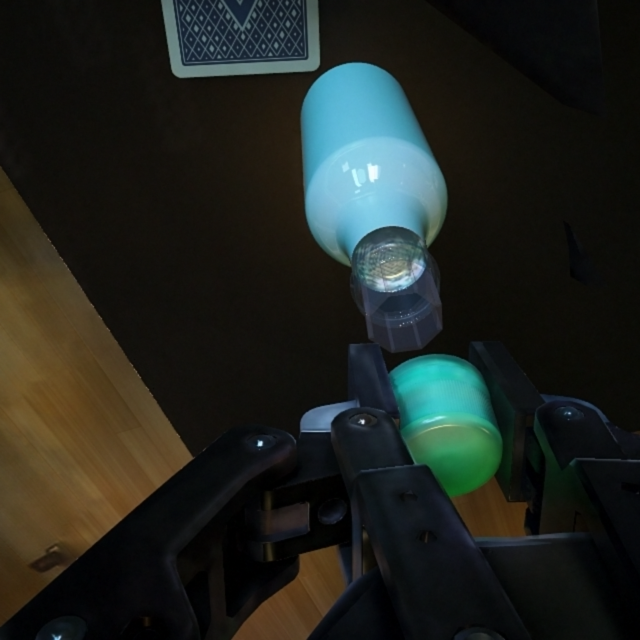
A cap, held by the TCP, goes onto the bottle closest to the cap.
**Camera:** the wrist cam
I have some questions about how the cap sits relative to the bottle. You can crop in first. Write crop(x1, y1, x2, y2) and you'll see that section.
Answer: crop(250, 180, 550, 480)
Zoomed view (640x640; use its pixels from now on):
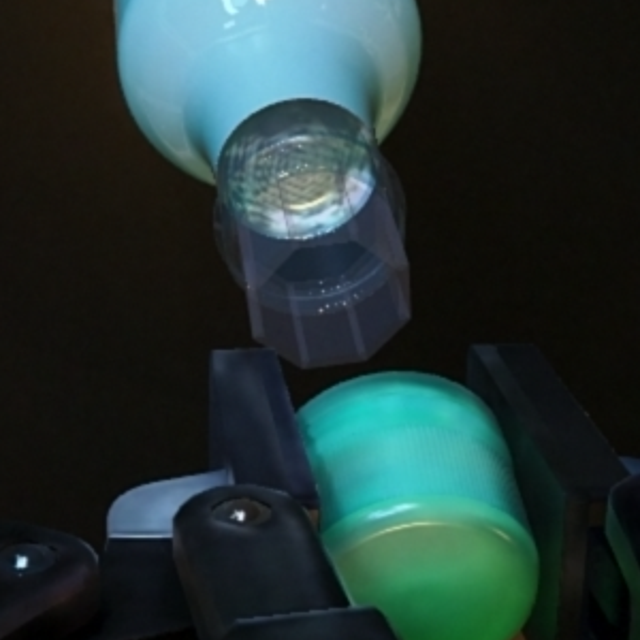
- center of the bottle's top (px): (329, 302)
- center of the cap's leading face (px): (386, 462)
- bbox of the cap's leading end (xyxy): [268, 369, 504, 548]
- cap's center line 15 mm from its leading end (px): (410, 561)
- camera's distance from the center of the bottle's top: 18.0 cm
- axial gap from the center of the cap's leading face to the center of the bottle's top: 0.0241 m
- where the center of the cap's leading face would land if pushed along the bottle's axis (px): (352, 331)
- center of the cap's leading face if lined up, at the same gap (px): (361, 431)
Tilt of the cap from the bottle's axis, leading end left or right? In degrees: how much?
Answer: 1° right
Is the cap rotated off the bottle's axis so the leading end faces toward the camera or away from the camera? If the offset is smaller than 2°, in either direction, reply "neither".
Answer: neither
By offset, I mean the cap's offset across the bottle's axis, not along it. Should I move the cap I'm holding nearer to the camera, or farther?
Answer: I should move it nearer.
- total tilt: 1°
